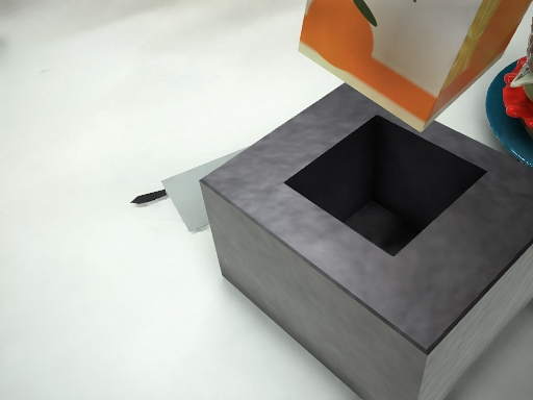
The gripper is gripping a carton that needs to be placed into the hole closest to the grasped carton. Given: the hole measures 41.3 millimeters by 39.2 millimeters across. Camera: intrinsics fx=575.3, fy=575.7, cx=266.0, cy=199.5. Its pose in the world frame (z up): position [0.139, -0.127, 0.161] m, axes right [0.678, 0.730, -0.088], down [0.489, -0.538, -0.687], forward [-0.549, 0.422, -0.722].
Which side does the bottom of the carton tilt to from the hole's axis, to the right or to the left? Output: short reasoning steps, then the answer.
Bottom at (401, 54)
10 mm back along its center line: (414, 21)
If it were straight, that would be at (405, 18)
The difference has a component of 9.5 px to the right
At about 4.29 px/mm, that's 9.5 / 4.29 = 2.2 mm
Its back end leans asin(2.2 / 10) = 13° that way, so its bottom points to the left
Answer: Left
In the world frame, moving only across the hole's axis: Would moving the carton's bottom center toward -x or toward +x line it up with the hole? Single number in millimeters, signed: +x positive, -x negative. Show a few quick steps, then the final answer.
Move to the right ≈ -1.7 mm, along [0.81, 0.58, 0.00]
Move away from the viewer ≈ -11.2 mm, along [-0.58, 0.81, 0.00]
x: -1.7 × 0.81 + -11.2 × -0.58 = 5.1 mm
Answer: 5.1
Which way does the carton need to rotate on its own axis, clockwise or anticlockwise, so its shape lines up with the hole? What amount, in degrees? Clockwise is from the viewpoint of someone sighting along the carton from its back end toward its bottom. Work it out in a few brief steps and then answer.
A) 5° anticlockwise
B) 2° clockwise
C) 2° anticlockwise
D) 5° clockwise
Across its bottom, its midline runs from (344, 18) to (464, 93)
Matched to the hole, that would run from (348, 16) to (460, 96)
So it's rolled about 5° anticlockwise
Answer: D
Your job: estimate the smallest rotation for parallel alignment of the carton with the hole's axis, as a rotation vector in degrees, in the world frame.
[4, -13, 0]
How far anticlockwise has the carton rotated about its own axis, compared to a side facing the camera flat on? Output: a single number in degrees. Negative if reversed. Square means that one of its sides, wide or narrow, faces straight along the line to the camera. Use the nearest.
-21
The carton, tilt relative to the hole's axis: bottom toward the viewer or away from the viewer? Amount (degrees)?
Away, 5°
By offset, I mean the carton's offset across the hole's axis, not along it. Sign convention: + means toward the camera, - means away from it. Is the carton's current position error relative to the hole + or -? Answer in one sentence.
The error is -.
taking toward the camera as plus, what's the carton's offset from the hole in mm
-11.2 mm
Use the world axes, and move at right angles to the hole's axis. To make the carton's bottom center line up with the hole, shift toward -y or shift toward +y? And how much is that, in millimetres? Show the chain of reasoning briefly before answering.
Move to the right ≈ -1.7 mm, along [0.81, 0.58, 0.00]
Move away from the viewer ≈ -11.2 mm, along [-0.58, 0.81, 0.00]
y: -1.7 × 0.58 + -11.2 × 0.81 = -10.1 mm
Answer: -y, 10.1 mm
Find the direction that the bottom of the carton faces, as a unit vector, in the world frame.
[-0.23, -0.06, -0.97]
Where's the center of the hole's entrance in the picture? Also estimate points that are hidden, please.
(384, 177)
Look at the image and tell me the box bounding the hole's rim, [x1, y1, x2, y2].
[283, 113, 487, 257]
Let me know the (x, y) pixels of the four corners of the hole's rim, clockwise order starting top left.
(283, 182), (377, 113), (487, 171), (393, 257)
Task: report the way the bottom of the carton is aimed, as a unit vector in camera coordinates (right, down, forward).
[-0.11, 0.59, 0.80]
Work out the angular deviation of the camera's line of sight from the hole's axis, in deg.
46°
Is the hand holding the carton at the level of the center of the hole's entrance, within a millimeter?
No
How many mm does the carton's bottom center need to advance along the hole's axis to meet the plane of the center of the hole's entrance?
32.7 mm
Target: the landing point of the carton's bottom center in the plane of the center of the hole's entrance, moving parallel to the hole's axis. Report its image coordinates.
(392, 151)
